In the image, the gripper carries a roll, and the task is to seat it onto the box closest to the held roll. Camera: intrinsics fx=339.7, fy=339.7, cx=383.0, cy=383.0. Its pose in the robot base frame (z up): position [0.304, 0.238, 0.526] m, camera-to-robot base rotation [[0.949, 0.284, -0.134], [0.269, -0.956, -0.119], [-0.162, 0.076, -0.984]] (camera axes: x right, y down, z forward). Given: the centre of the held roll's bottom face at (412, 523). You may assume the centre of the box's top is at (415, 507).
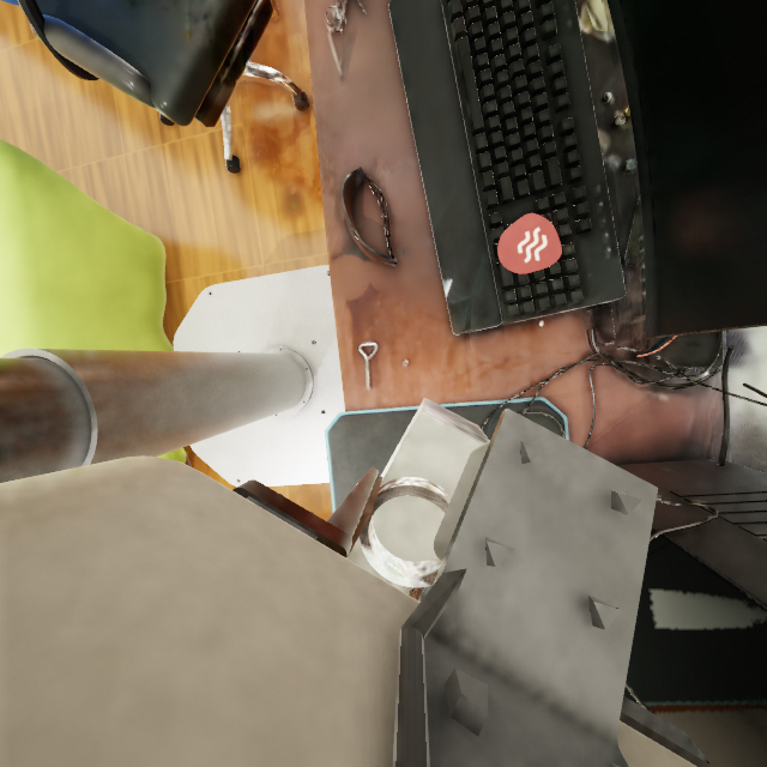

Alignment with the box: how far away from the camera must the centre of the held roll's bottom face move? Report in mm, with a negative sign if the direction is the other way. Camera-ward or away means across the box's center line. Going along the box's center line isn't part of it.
6
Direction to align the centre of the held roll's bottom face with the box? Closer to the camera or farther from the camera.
Farther
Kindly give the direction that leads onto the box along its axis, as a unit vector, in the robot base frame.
[0.00, 0.00, -1.00]
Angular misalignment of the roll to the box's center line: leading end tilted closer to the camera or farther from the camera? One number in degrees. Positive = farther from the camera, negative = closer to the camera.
-1
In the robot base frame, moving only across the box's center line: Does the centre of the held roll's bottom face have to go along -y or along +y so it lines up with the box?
-y
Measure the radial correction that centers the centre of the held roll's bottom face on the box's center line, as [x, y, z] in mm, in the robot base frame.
[1.0, -6.2, 0.0]
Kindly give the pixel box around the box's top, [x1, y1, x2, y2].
[339, 409, 500, 600]
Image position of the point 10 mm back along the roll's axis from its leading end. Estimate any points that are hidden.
(410, 535)
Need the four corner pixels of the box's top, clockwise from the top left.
(420, 409), (500, 453), (411, 600), (339, 556)
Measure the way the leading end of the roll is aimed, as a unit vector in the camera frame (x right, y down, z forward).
[0.15, -0.10, 0.98]
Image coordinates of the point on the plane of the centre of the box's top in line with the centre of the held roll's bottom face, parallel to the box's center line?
(416, 496)
